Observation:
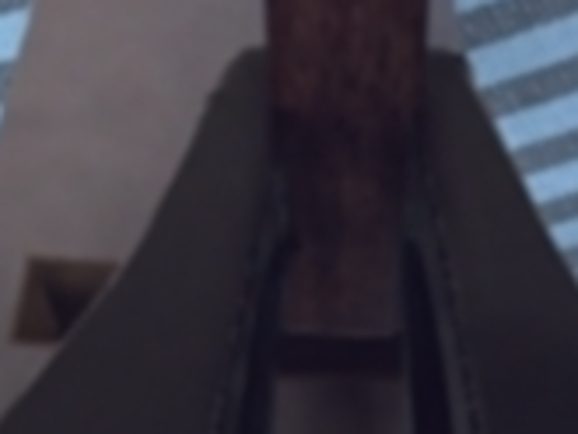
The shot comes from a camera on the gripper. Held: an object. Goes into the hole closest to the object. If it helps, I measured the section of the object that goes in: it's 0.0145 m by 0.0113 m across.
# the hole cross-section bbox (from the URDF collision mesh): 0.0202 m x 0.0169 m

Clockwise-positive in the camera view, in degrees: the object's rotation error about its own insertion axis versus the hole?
3°
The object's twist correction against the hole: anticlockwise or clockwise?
The twist correction is anticlockwise.
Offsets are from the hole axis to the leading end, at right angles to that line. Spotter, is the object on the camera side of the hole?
Yes
